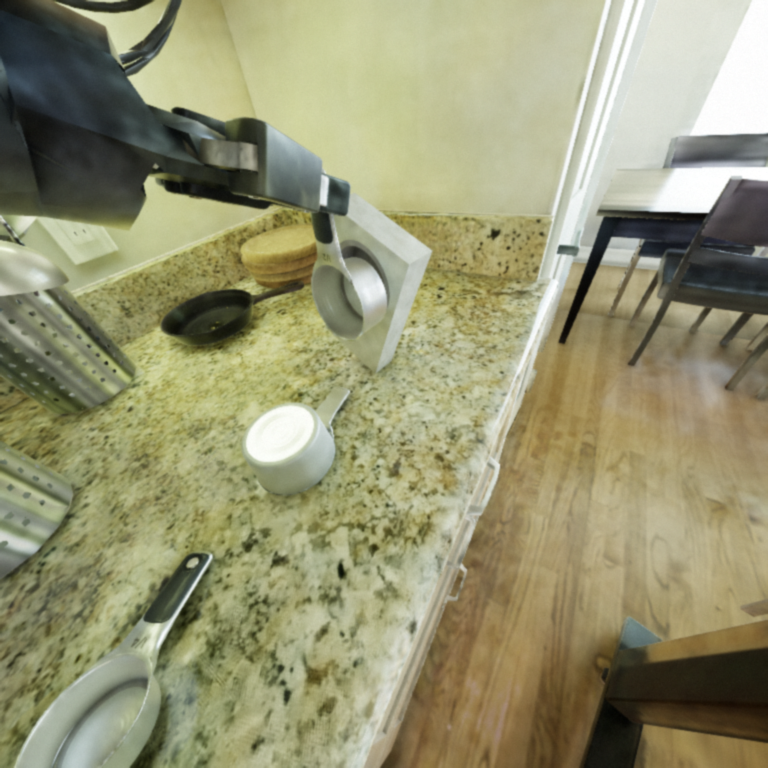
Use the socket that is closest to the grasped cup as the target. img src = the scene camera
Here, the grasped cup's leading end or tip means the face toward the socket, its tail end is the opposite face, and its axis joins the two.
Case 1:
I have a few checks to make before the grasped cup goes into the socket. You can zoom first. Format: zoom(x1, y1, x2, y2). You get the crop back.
zoom(300, 210, 460, 370)
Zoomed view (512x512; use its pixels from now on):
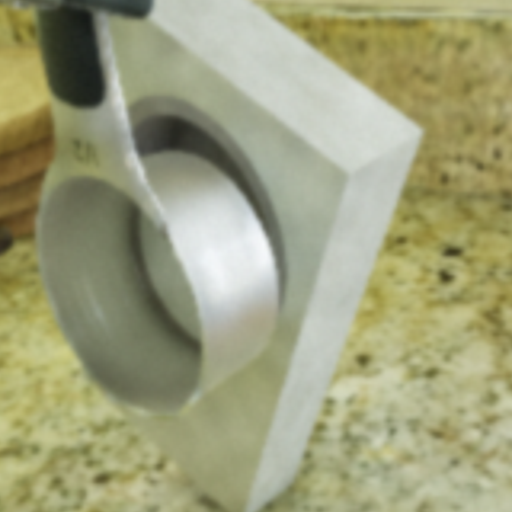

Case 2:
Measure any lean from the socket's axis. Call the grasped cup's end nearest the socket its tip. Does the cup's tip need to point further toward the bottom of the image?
No

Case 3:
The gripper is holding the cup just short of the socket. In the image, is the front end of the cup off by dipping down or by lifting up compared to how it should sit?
down

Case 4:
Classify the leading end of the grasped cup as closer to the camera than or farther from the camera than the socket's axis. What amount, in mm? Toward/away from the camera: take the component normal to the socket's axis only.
19 mm closer

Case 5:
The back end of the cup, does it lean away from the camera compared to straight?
No
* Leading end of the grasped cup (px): (202, 262)
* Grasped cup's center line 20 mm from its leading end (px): (153, 285)
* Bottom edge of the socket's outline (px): (245, 325)
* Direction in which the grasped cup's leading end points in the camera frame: [0.68, -0.50, 0.54]
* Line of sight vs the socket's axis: 54°
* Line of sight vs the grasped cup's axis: 52°
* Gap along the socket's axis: 17 mm
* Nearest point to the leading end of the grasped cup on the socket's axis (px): (156, 248)
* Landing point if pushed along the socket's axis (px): (239, 240)
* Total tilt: 5°
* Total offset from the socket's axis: 21 mm
